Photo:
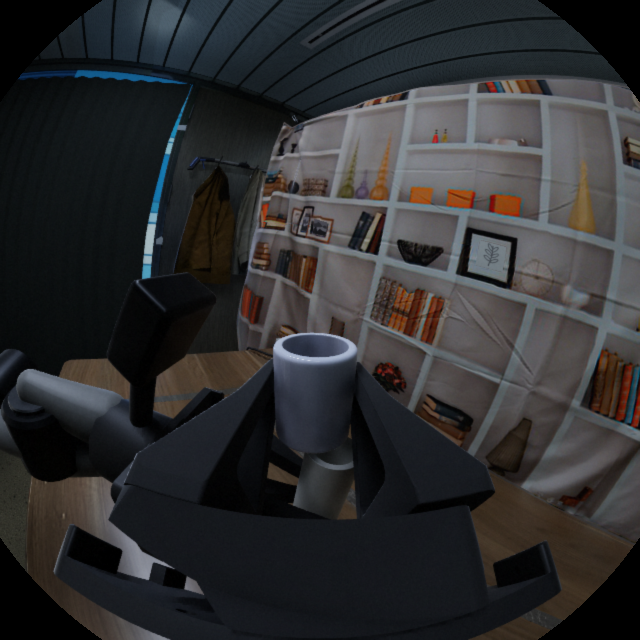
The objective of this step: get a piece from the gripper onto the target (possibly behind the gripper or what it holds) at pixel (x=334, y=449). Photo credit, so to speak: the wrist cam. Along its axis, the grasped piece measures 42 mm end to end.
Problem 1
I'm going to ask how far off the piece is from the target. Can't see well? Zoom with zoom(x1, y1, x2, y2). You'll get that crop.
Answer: zoom(190, 300, 400, 510)
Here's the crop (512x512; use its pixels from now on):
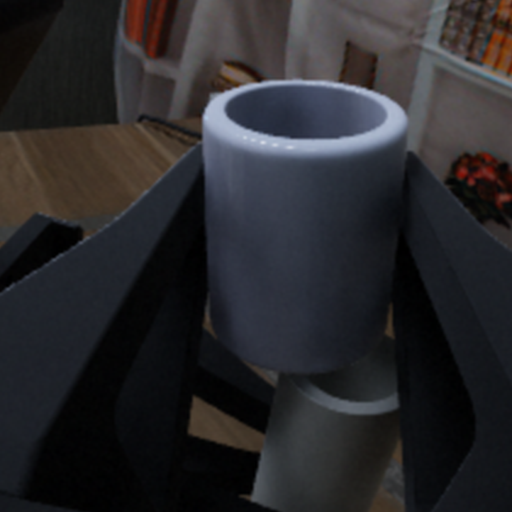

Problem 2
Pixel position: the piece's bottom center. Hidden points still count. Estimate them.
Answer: (298, 317)

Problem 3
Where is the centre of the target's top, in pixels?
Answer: (353, 364)

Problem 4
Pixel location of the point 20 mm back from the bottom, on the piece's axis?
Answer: (301, 227)

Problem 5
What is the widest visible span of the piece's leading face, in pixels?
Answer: 177

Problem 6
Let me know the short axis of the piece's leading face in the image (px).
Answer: 107

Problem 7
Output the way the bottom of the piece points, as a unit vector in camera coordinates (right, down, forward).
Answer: [-0.04, 0.97, 0.25]

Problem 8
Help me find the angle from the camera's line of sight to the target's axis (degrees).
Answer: 50

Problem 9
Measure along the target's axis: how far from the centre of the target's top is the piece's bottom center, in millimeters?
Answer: 4.0 mm

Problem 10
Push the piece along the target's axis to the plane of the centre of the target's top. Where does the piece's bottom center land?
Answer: (295, 333)

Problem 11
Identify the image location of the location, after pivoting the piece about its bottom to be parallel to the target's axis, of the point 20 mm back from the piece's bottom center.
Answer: (317, 228)

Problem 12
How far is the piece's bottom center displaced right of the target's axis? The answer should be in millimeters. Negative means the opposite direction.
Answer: -11.9

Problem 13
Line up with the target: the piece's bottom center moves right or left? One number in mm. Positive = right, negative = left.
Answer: 11.9

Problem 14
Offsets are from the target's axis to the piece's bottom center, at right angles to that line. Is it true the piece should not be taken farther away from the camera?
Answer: Yes

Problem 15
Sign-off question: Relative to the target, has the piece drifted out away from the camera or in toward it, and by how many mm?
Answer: Out away from the camera, 5.3 mm

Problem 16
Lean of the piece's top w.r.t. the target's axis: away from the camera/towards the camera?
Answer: towards

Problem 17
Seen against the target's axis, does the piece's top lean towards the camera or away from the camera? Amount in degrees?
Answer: 2° towards

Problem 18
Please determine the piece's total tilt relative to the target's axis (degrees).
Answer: 8
